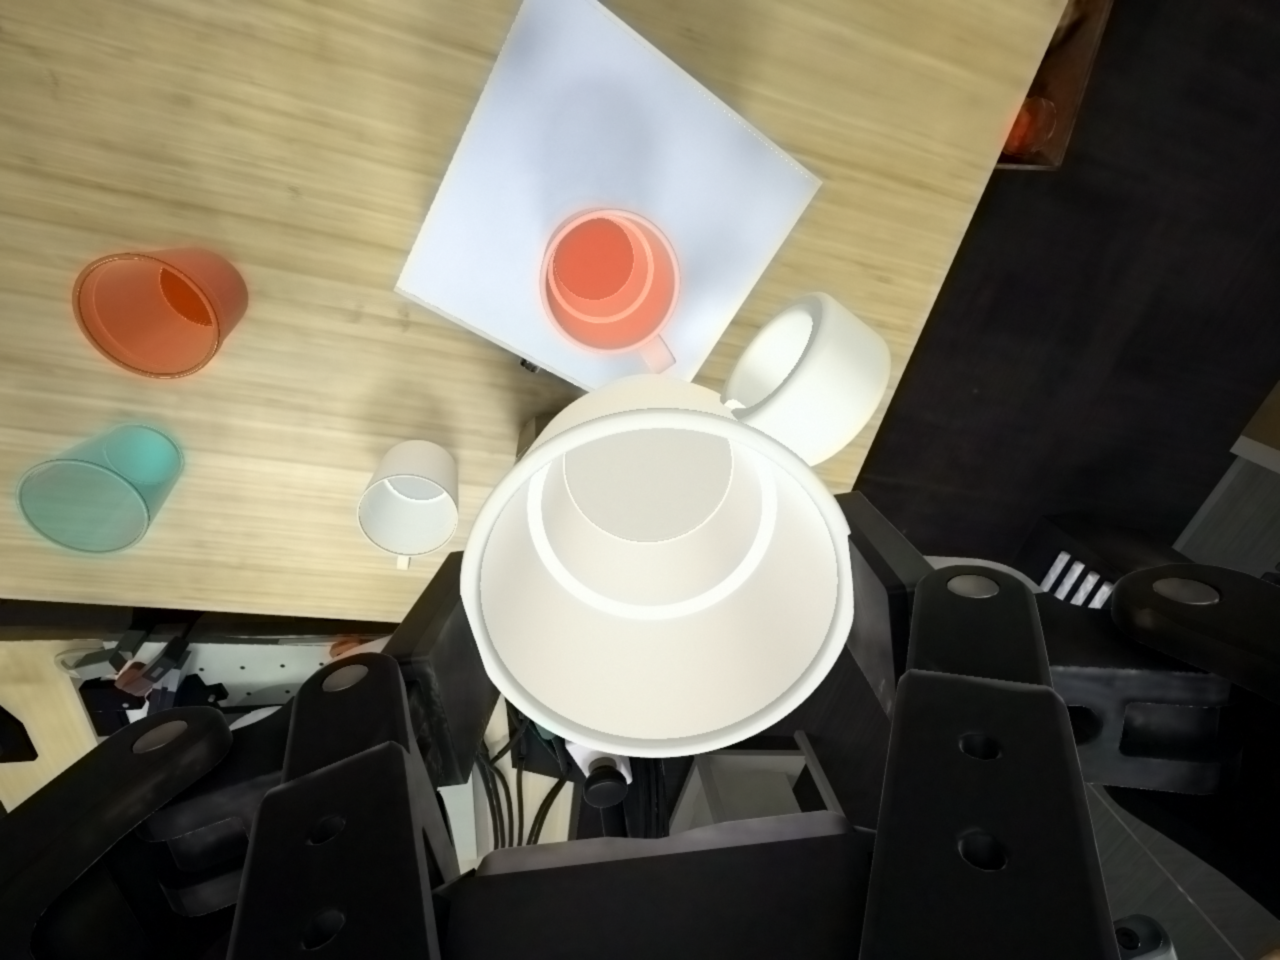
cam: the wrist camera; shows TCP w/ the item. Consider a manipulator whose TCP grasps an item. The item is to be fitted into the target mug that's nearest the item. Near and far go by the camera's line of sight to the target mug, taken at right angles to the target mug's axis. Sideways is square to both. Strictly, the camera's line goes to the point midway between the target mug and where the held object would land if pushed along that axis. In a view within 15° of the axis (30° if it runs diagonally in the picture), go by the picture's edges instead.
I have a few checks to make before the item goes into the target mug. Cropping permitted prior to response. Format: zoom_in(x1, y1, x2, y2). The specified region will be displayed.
zoom_in(270, 80, 970, 780)
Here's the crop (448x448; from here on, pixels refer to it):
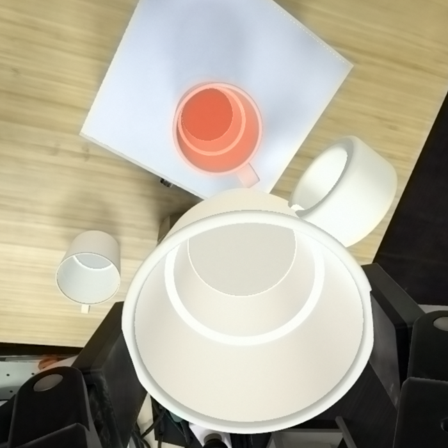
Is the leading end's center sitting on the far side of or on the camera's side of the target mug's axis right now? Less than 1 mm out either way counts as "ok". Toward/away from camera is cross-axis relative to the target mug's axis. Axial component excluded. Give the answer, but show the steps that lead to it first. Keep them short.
Leading end at [242, 245], target mug at [218, 131]
Gap along the axis ≈ 141.3 mm
Pushed straight in, it lands at [203, 152]
Its miss has a component of 11.2 px away from the camera
Scale that way ≈ 1.45 px/mm
Offset = 11.2 / 1.45 = 7.7 mm
Answer: Far side
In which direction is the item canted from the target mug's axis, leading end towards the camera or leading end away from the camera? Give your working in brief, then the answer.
Leading end at [242, 245]
50 mm back along its center line: [247, 304]
If it were straight, that would be at [274, 324]
The difference has a component of 27.6 px towards the camera
At about 2.73 px/mm, that's 27.6 / 2.73 = 10.1 mm
Its rear end leans asin(10.1 / 50) = 12° that way, so its leading end points away from the camera
Answer: Away
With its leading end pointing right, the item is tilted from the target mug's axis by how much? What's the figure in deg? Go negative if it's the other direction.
+5
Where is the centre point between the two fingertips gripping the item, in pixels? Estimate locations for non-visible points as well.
[249, 304]
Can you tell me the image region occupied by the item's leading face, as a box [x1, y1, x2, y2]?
[183, 187, 300, 298]
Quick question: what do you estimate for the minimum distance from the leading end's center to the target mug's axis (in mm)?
17.8 mm
